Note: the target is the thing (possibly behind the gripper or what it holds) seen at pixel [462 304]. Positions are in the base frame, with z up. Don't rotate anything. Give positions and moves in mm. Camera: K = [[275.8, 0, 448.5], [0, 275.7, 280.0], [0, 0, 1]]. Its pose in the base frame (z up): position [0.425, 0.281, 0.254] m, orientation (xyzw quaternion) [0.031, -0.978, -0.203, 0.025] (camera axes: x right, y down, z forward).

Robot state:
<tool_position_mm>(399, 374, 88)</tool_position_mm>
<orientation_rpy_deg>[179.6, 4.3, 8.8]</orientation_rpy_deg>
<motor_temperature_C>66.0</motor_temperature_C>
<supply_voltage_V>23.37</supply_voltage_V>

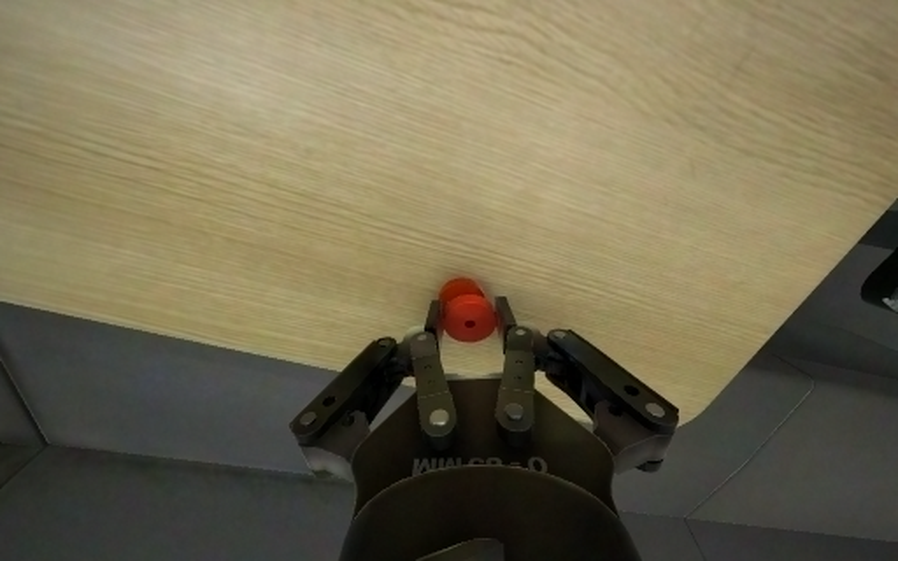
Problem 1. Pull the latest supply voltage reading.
23.37 V

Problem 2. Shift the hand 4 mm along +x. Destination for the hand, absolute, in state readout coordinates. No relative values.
(403, 374, 88)
